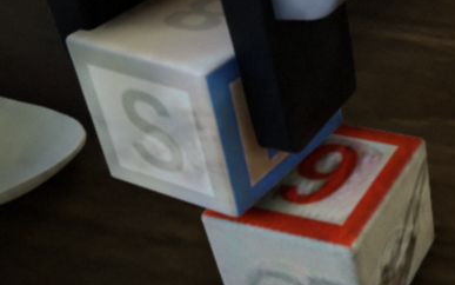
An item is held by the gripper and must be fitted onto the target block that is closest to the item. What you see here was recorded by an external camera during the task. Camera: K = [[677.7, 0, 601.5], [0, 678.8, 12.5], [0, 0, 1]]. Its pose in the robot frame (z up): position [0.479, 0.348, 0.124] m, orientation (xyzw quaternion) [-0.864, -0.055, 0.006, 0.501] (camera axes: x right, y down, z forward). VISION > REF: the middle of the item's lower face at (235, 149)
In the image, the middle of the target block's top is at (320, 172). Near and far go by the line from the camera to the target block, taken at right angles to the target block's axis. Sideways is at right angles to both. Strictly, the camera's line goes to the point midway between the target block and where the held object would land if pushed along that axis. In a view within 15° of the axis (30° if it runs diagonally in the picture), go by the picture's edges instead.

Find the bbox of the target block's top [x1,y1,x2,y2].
[195, 112, 427, 249]
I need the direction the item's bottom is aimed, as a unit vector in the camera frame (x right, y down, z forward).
[-0.06, 0.88, 0.48]
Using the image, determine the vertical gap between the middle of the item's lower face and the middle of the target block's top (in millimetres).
2 mm
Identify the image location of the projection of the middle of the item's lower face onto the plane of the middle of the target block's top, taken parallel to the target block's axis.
(236, 155)
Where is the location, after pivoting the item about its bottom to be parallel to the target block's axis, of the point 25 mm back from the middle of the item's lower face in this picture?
(202, 40)
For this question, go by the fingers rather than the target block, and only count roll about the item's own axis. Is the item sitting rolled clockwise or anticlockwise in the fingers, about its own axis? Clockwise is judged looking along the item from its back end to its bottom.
clockwise
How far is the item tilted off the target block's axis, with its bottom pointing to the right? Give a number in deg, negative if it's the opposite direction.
-1
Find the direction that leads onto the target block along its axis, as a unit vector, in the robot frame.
[0.00, 0.00, -1.00]
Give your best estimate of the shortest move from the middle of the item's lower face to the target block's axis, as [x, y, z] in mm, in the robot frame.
[17.9, -2.1, 0.0]
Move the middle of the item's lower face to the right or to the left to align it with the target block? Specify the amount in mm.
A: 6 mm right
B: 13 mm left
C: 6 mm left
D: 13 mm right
D
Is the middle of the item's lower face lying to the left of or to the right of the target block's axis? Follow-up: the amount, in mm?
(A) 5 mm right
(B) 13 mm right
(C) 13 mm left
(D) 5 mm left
C
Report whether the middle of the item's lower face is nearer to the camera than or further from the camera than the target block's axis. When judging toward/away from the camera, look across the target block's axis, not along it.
further
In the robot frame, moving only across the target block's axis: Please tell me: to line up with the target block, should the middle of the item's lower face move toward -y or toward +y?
-y
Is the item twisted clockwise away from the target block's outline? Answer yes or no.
Yes
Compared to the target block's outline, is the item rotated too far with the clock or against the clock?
with
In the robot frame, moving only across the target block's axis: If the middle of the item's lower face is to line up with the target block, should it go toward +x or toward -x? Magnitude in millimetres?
+x, 18 mm
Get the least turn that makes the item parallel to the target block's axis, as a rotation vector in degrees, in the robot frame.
[1, -1, 0]
